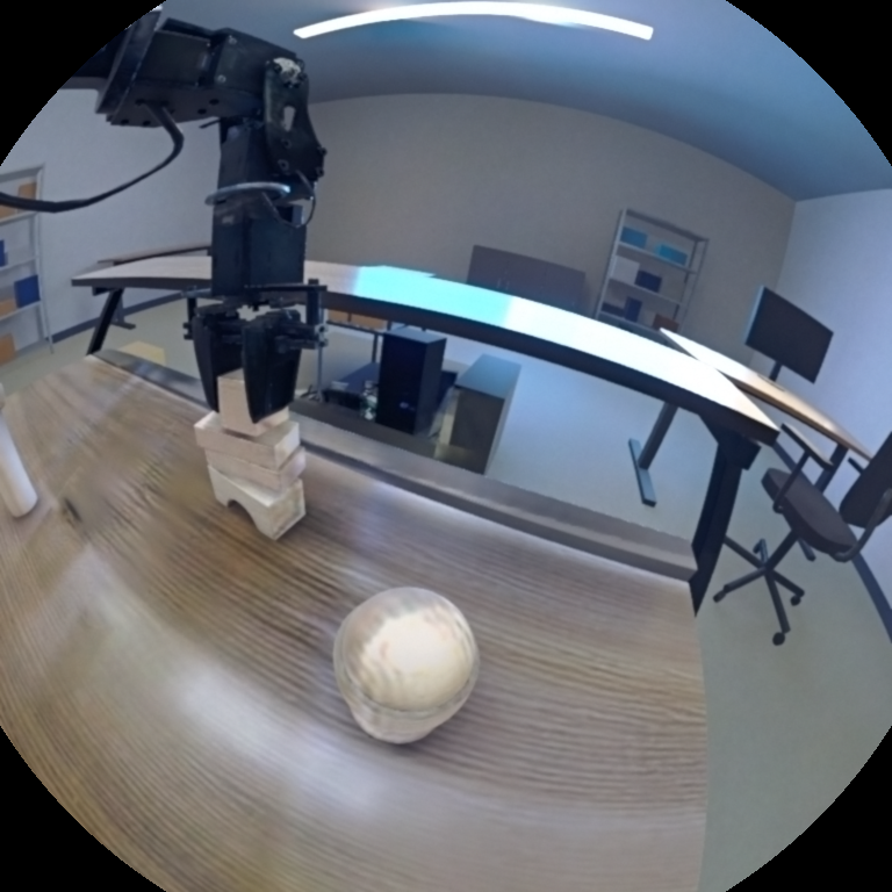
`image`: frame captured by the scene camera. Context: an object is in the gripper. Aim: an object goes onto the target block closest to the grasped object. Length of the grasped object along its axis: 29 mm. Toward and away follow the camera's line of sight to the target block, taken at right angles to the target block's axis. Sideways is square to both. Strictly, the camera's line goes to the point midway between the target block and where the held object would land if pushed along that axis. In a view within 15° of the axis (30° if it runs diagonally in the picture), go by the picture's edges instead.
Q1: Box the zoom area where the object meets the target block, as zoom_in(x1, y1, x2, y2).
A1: zoom_in(110, 270, 360, 520)
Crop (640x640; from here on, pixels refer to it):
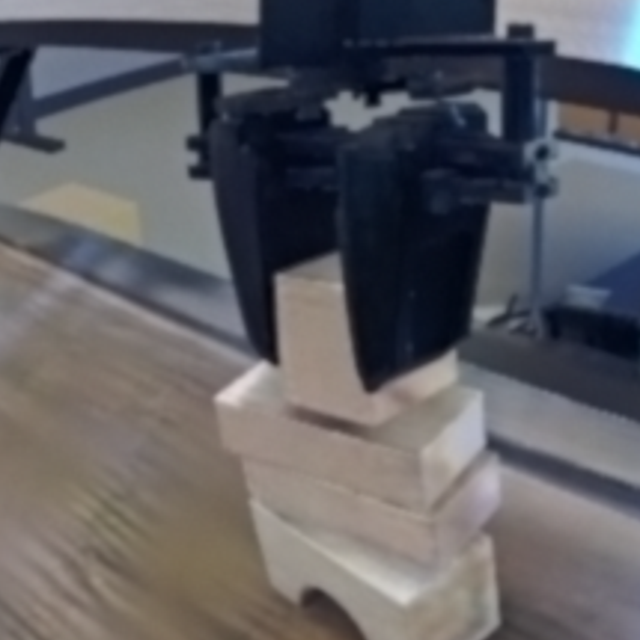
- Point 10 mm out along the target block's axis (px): (339, 355)
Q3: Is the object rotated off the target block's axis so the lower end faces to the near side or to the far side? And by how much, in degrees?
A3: Near side, 8°
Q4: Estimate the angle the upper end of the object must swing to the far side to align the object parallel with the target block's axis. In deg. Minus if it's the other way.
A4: -8
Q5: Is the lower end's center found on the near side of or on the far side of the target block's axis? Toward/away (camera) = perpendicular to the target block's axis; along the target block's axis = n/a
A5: Near side
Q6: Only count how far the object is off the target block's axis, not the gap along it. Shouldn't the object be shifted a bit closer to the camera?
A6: No
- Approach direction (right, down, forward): [-0.17, 0.83, 0.53]
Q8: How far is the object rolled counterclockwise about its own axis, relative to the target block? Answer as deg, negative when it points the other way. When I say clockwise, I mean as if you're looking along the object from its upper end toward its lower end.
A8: -8
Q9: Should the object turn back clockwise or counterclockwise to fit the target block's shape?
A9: counterclockwise
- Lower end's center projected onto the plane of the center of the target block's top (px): (373, 408)
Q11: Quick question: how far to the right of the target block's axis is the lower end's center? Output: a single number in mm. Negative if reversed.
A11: +6
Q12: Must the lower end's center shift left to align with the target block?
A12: Yes
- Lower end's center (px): (371, 392)
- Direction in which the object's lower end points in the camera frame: [-0.10, 0.90, 0.43]
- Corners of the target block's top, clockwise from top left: (212, 397), (285, 343), (483, 390), (418, 456)
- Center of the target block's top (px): (343, 393)
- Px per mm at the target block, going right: 4.2
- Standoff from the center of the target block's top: 4 mm
